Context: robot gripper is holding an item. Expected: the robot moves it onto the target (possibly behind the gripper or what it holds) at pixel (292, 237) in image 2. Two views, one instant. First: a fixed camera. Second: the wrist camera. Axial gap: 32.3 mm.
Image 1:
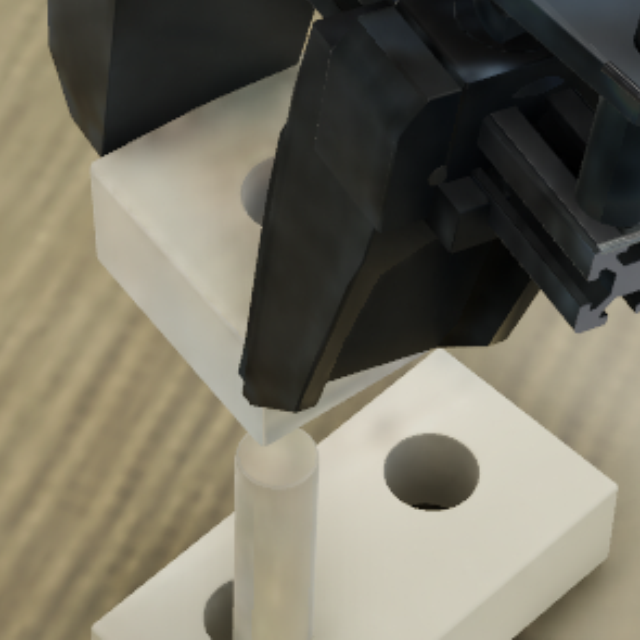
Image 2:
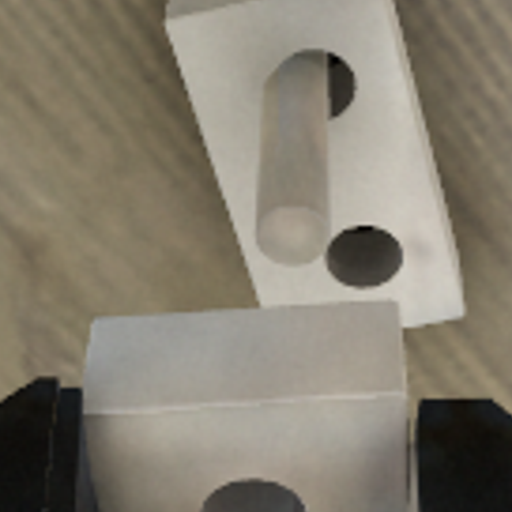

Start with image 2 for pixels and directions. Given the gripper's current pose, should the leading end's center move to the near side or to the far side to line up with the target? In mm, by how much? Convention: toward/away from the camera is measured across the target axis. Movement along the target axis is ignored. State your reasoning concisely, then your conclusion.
Image 2: leading end at [258, 418], target at [292, 237]
Image 1: leading end at [295, 286], target at [277, 454]
Let g be the gap along the axis, d the offset away from image 2's camera, and s the offset to the right in image 2
s ≈ -3.2 mm
In image 2 it looks 18.7 mm out along the axis: 0.59 g + 0.81 d + 0.01 s = 18.7
In image 1 it looks 1.4 mm across the axis (right is positive): 0.87 d - 0.5 s = 1.4
Solving: g = 32.1 mm, d = -0.2 mm
Final answer: Far side, 0.2 mm

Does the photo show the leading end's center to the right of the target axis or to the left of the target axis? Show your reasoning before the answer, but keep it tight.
Leading end at [258, 418], target at [292, 237]
Gap along the axis ≈ 32.3 mm
Pushed straight on, it lands at [265, 235]
Its miss has a component of 26.5 px left
Scale that way ≈ 8.41 px/mm
Offset = 26.5 / 8.41 = 3.2 mm
Final answer: Left

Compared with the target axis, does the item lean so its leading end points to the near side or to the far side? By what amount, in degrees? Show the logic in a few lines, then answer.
Leading end at [258, 418]
10 mm back along its center line: [256, 485]
If it were straight, that would be at [255, 487]
The difference has a component of 2.4 px to the near side
At about 7.19 px/mm, that's 2.4 / 7.19 = 0.3 mm
Its tail end leans asin(0.3 / 10) = 2° that way, so its leading end points to the far side
Final answer: Far side, 2°
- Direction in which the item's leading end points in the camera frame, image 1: [0.03, 0.64, 0.77]
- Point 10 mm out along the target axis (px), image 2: [291, 289]
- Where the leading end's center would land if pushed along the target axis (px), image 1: [289, 475]
